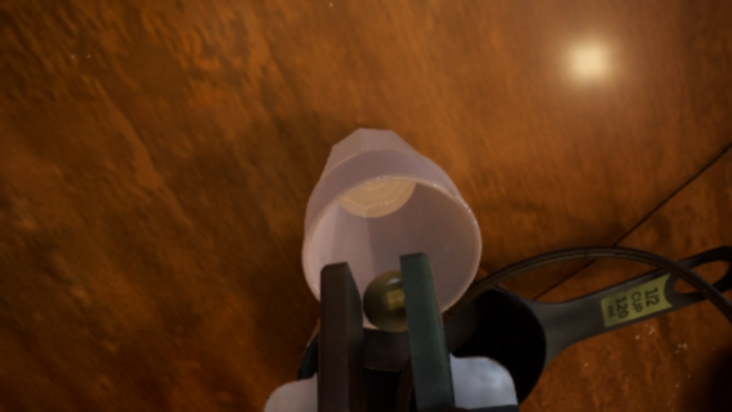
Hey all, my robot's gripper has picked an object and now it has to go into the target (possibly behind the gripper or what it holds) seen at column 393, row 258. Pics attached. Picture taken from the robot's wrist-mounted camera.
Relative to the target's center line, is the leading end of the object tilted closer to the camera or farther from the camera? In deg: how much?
closer, 3 deg
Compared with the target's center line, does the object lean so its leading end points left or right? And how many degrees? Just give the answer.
left, 1 deg
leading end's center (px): (394, 293)
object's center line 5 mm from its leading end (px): (397, 305)
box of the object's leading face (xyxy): [362, 266, 425, 318]
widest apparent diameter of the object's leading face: 63 px
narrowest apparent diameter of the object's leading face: 51 px
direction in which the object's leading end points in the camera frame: [-0.12, -0.48, 0.87]
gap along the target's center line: 17.0 mm
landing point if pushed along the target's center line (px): (385, 258)
